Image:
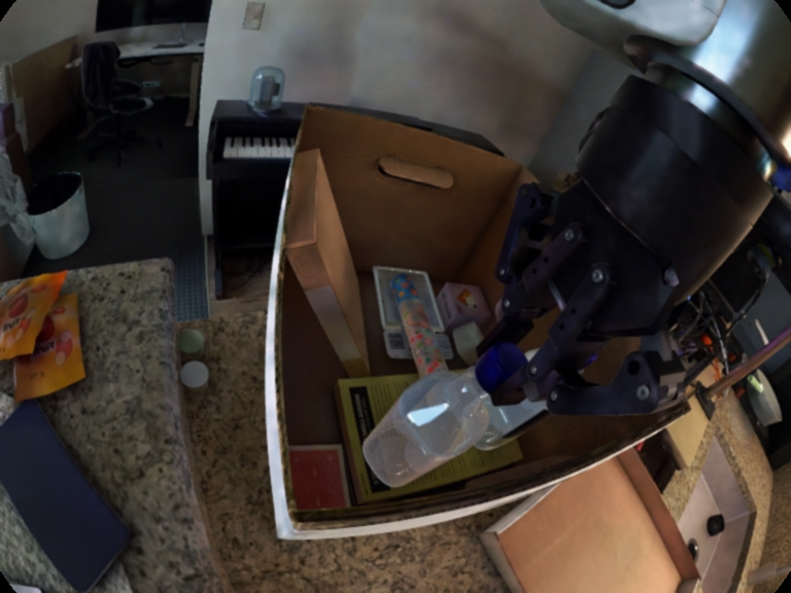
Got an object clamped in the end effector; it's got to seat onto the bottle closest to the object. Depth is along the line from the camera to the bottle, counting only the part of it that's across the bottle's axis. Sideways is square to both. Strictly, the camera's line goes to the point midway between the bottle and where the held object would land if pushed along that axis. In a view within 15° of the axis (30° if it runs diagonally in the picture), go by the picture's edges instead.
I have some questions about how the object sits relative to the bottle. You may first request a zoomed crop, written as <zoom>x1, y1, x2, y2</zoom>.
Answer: <zoom>450, 320, 560, 430</zoom>
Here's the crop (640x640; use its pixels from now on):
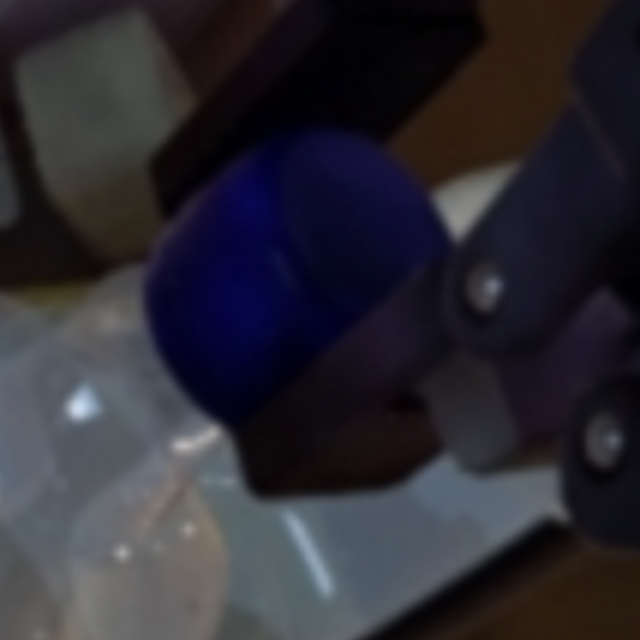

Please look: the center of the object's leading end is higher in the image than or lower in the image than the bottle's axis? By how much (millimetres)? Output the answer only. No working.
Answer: 3.6 mm lower

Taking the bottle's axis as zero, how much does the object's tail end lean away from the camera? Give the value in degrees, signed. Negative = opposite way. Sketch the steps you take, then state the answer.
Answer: Leading end at (242, 336)
20 mm back along its center line: (363, 241)
If it were straight, that would be at (343, 241)
The difference has a component of 15.6 px farther from the camera
At about 6.51 px/mm, that's 15.6 / 6.51 = 2.4 mm
Its tail end leans asin(2.4 / 20) = 7° that way, so its leading end points closer to the camera
So: 7

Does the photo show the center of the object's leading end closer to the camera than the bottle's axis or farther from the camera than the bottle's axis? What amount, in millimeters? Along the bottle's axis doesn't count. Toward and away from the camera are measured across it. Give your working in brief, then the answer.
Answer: Leading end at (242, 336), bottle at (177, 351)
Gap along the axis ≈ 4.1 mm
Pushed straight on, it lands at (223, 354)
Its miss has a component of 31.6 px farther from the camera
Scale that way ≈ 6.7 px/mm
Offset = 31.6 / 6.7 = 4.7 mm
So: 4.7 mm farther

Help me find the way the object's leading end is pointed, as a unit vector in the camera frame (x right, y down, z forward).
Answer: [-0.44, 0.63, 0.64]

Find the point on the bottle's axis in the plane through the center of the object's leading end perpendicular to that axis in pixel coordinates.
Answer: (197, 333)
